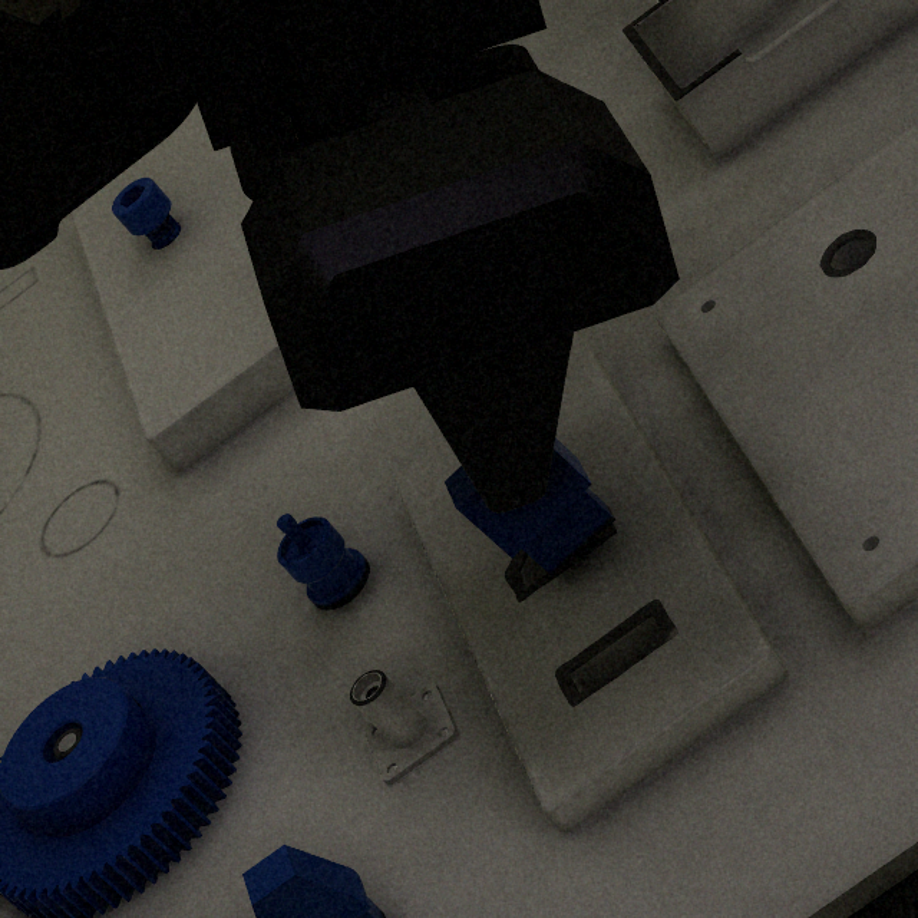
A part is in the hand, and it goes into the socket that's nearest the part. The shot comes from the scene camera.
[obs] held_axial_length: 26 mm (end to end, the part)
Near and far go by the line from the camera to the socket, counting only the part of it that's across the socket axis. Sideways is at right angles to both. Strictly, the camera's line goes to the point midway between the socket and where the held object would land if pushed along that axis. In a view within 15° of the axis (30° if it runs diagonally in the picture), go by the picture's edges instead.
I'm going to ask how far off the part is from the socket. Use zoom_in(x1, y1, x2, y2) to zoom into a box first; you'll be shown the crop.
zoom_in(460, 400, 740, 680)
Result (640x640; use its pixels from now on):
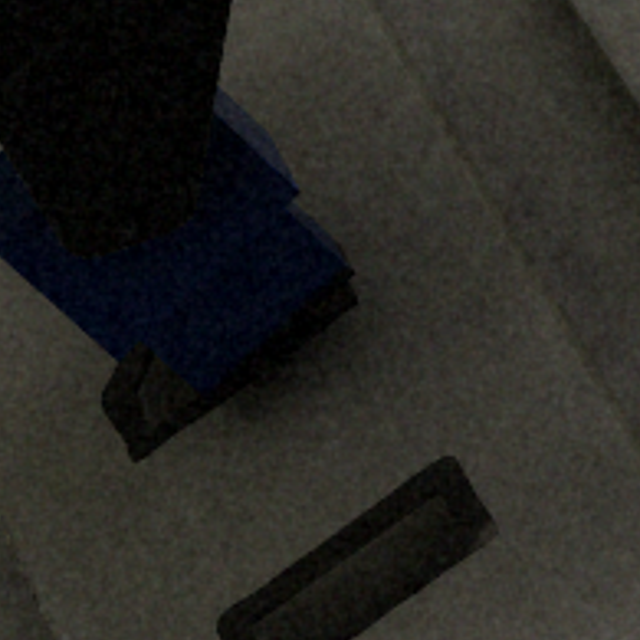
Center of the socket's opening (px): [221, 336]
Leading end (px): [273, 319]
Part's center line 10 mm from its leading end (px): [196, 248]
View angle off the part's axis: 62°
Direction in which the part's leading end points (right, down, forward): [0.67, 0.60, 0.43]
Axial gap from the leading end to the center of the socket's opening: 3.1 mm
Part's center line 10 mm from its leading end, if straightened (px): [212, 246]
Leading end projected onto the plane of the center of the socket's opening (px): [292, 341]
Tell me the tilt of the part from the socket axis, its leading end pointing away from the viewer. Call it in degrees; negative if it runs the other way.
-8
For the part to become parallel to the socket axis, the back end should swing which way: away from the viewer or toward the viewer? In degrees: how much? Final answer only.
8° toward
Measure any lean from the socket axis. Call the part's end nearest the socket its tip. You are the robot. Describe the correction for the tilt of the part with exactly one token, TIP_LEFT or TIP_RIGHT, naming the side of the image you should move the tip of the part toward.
TIP_LEFT
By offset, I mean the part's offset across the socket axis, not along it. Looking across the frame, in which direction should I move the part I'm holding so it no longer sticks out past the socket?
To the left.
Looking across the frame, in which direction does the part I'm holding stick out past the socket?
To the right.
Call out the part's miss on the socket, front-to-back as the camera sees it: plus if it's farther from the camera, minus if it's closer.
-7.0 mm
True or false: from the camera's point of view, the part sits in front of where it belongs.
True
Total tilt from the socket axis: 11°
